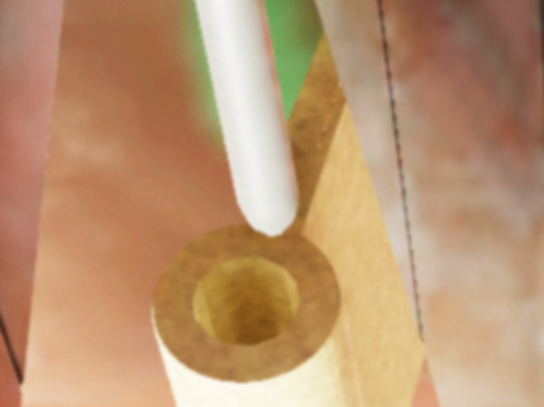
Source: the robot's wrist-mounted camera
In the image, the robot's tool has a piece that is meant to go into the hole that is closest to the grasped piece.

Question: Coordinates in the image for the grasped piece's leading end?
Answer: [273, 227]
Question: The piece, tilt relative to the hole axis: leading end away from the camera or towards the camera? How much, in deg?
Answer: 1° towards
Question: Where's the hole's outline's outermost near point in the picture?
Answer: [255, 345]
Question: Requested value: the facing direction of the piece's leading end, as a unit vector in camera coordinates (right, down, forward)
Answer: [0.21, 0.74, 0.64]
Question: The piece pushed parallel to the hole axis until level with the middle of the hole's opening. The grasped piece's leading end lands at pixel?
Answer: [293, 314]
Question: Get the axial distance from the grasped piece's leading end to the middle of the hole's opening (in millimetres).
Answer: 11
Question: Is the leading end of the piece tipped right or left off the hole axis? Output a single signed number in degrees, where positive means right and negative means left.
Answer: -1
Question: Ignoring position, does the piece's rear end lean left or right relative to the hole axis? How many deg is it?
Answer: 1° right
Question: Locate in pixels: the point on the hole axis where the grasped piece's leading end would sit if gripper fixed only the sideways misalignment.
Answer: [224, 213]
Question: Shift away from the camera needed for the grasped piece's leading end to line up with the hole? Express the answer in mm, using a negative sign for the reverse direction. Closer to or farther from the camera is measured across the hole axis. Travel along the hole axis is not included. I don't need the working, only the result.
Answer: 2
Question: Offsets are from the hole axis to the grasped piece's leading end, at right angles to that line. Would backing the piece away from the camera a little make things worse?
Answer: No
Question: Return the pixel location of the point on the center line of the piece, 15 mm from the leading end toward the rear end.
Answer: [248, 94]
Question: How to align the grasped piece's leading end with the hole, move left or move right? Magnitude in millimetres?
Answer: 3 mm left
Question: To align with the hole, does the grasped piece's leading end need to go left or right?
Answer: left
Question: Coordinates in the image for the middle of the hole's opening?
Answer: [245, 300]
